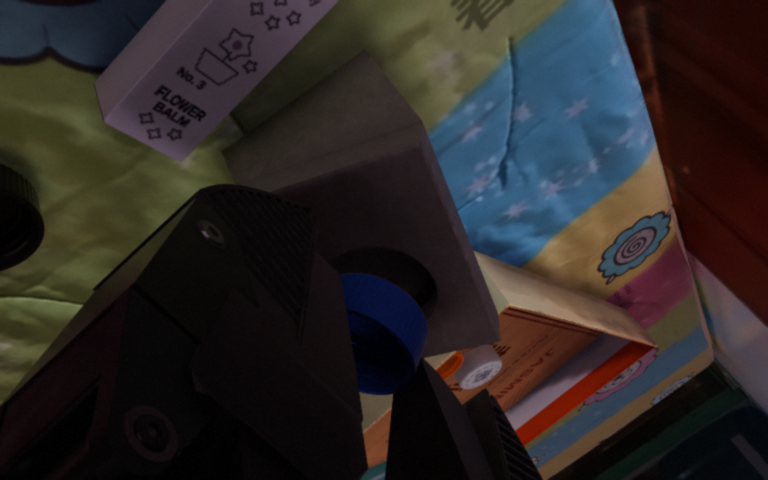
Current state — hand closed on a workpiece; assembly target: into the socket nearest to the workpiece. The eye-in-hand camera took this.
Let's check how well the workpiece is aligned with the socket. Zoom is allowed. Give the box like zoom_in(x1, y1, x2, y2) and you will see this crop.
zoom_in(250, 190, 480, 420)
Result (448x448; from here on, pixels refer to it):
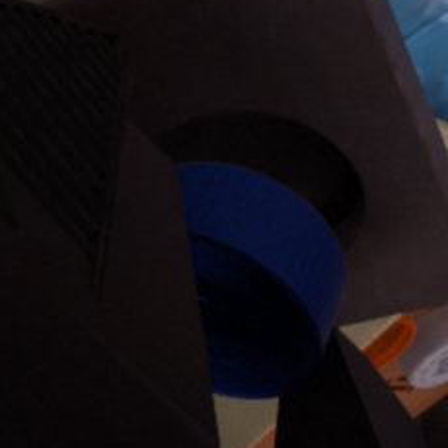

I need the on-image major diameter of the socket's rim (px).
232 px

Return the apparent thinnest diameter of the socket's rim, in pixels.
174 px

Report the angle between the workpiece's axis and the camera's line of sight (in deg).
51.6°

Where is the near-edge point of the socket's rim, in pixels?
(262, 111)

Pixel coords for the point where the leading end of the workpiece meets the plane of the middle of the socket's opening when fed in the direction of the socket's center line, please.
(248, 192)

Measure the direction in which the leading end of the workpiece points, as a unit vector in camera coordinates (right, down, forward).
[0.34, -0.61, 0.71]

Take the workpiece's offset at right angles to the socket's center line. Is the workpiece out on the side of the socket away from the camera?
No

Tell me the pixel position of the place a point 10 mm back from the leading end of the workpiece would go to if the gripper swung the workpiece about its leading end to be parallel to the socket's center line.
(233, 294)

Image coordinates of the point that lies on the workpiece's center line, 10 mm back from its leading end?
(214, 295)

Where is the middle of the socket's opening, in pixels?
(248, 203)

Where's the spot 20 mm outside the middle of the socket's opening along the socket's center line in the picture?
(234, 303)

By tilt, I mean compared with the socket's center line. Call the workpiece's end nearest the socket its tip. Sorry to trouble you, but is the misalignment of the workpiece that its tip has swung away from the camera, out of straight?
No

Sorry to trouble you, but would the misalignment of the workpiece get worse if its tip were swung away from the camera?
No

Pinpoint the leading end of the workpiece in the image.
(241, 241)

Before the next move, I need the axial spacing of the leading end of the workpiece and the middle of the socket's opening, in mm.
10 mm

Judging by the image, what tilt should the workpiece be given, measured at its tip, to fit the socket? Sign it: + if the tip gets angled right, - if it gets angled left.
-14.4°

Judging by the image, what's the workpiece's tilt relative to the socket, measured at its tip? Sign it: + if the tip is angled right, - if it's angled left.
14.4°
